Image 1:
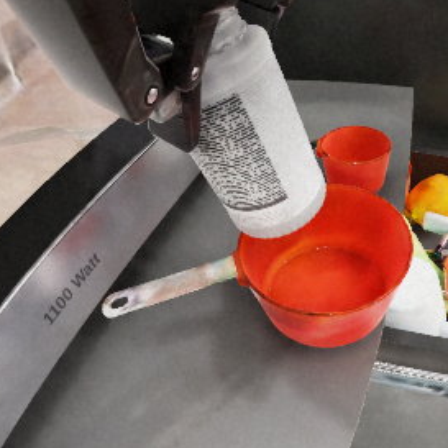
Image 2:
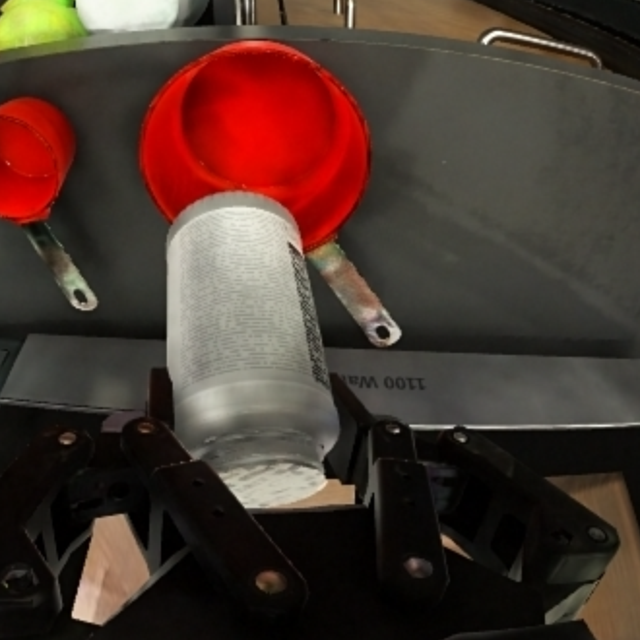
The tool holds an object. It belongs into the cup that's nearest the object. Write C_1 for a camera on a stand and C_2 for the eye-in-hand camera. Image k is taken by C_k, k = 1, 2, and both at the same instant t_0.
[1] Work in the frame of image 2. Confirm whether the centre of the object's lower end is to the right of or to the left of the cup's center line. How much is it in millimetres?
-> 5.8 mm left

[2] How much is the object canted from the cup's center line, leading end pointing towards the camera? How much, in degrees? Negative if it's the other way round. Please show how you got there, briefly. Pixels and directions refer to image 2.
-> If it were straight, the object would be seen about 34° from end-on
It's seen about 44° from end-on
Its back end leans 44 - 34 = 10° further from the camera, so its leading end points nearer to the camera
Final answer: 10

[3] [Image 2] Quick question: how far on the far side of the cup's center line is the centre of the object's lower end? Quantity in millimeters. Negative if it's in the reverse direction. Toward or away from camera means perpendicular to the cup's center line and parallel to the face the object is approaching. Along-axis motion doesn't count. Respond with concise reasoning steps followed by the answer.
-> Image 2: leading end at (232, 237), cup at (255, 164)
Image 1: leading end at (279, 202), cup at (324, 239)
Let g be the gap along the axis, d the offset away from image 2's camera, and s the offset to the right in image 2
s ≈ -5.8 mm
In image 2 it looks 30.1 mm out along the axis: 0.43 g + 0.9 d + 0.03 s = 30.1
In image 1 it looks 20.8 mm out along the axis: 0.68 g + 0.28 d - 0.68 s = 20.8
Solving: g = 13.6 mm, d = 27.1 mm
Final answer: 27.1

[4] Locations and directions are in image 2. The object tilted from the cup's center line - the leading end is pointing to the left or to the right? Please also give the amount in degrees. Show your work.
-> Leading end at (232, 237)
50 mm back along its center line: (243, 340)
If it were straight, that would be at (221, 323)
The difference has a component of 24.0 px to the right
At about 3.01 px/mm, that's 24.0 / 3.01 = 8.0 mm
Its back end leans asin(8.0 / 50) = 9° that way, so its leading end points to the left
Final answer: 9 degrees left

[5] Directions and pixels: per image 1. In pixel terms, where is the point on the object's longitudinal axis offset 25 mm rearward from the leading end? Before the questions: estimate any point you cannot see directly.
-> (262, 168)

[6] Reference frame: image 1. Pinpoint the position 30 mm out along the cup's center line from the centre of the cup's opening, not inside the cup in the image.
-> (322, 195)

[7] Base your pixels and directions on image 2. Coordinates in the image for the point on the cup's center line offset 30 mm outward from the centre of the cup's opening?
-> (252, 201)

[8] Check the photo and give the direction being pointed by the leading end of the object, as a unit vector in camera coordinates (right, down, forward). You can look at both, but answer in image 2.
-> [-0.03, -0.81, 0.59]

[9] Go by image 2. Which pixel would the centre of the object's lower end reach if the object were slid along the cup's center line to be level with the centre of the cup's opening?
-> (234, 220)

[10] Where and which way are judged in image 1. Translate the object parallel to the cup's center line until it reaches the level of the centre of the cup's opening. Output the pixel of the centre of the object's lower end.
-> (282, 220)
